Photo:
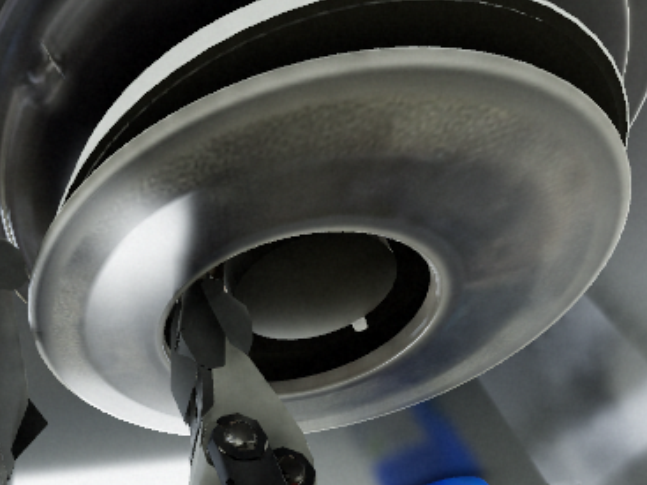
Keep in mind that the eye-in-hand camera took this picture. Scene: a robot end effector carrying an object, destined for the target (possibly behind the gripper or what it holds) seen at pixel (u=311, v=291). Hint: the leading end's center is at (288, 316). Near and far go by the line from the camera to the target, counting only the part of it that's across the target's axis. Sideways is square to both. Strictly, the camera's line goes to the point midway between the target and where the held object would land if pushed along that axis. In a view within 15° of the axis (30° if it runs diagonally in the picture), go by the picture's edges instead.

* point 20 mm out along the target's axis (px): (339, 356)
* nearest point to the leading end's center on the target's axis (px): (314, 298)
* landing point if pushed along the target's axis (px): (285, 309)

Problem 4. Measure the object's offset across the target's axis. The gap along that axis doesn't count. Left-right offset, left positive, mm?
7.5 mm

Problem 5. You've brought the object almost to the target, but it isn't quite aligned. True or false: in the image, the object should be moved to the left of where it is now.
False

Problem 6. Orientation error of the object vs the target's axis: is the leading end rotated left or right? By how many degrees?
1° right

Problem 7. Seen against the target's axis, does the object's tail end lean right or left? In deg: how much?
1° left

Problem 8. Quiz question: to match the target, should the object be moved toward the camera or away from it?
Toward it

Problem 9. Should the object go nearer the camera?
Yes

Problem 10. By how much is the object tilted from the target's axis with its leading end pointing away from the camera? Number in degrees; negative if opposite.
-1
